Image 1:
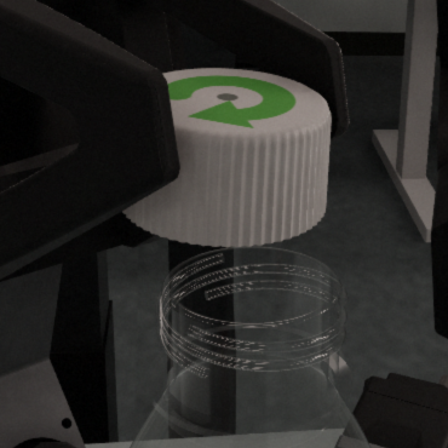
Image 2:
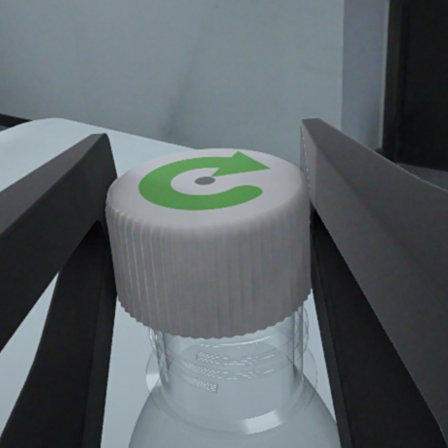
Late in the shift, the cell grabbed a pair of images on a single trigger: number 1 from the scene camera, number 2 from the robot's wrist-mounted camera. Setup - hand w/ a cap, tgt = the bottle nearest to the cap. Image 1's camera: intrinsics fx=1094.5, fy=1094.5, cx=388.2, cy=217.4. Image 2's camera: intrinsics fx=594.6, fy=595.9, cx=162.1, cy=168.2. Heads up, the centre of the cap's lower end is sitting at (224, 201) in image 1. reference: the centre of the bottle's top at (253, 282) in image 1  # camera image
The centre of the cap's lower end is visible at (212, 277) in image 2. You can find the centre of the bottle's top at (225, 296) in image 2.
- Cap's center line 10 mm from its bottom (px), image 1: (226, 141)
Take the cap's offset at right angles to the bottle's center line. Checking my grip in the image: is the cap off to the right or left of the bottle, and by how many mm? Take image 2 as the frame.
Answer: Left, 1.9 mm
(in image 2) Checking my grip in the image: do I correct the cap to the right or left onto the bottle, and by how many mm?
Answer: Right, 1.9 mm
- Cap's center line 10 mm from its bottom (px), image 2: (208, 221)
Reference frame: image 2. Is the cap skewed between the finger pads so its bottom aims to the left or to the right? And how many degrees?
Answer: 0.6° left
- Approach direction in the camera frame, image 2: [0.09, 0.91, 0.40]
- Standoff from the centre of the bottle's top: 10.2 mm
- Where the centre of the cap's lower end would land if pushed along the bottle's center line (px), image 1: (223, 260)
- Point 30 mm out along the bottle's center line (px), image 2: (215, 142)
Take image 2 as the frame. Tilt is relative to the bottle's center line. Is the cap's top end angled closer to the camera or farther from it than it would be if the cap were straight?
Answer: It's angled farther from the camera.
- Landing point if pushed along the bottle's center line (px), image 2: (216, 328)
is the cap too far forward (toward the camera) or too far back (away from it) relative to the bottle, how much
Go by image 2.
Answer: too far forward, 8.7 mm
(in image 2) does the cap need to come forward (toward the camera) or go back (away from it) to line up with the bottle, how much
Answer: back, 8.7 mm
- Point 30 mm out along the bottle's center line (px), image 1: (255, 94)
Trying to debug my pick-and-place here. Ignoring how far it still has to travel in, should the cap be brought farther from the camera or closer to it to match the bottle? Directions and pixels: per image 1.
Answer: Closer
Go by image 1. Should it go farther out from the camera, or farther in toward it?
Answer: Farther in toward the camera, 7.7 mm.
